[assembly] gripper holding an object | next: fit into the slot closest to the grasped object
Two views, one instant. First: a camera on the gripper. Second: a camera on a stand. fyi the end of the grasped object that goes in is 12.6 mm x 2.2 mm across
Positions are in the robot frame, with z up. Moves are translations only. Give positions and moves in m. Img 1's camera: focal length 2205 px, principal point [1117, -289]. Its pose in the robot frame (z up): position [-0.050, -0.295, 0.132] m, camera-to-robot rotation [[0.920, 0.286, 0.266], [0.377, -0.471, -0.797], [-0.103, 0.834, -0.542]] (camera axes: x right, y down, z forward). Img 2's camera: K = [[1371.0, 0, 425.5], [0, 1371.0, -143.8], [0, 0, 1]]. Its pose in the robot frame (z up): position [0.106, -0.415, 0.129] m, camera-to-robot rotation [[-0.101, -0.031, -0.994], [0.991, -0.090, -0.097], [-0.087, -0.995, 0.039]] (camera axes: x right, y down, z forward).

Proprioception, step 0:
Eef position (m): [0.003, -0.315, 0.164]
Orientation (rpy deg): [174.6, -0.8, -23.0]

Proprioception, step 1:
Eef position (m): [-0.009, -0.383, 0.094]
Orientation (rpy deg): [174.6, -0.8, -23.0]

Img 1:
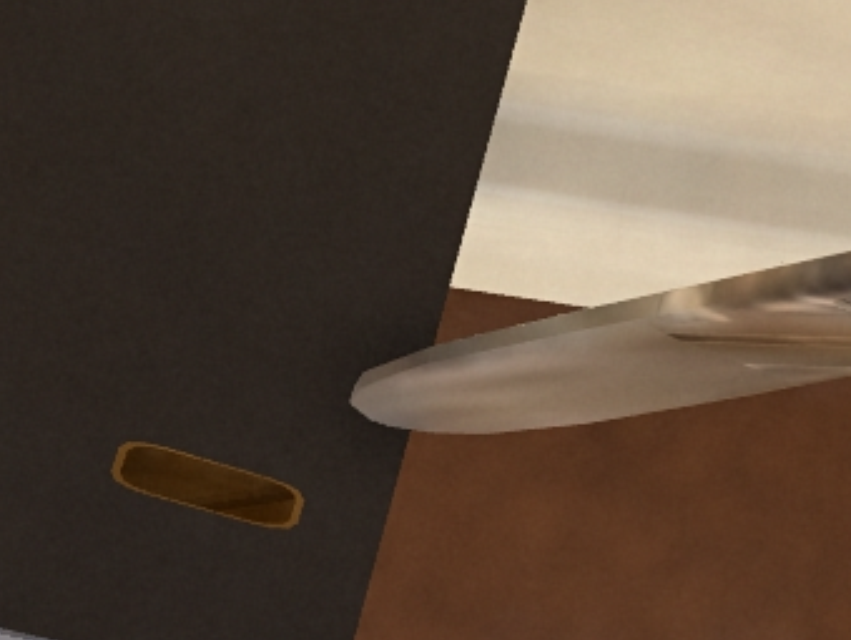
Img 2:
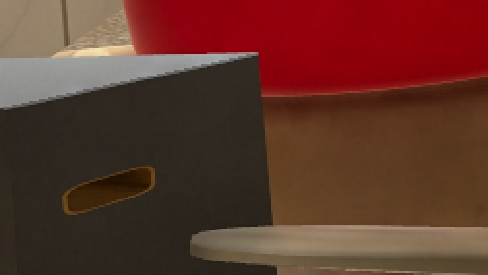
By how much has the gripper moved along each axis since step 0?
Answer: [-0.012, -0.068, -0.070]
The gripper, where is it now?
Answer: [-0.009, -0.383, 0.094]
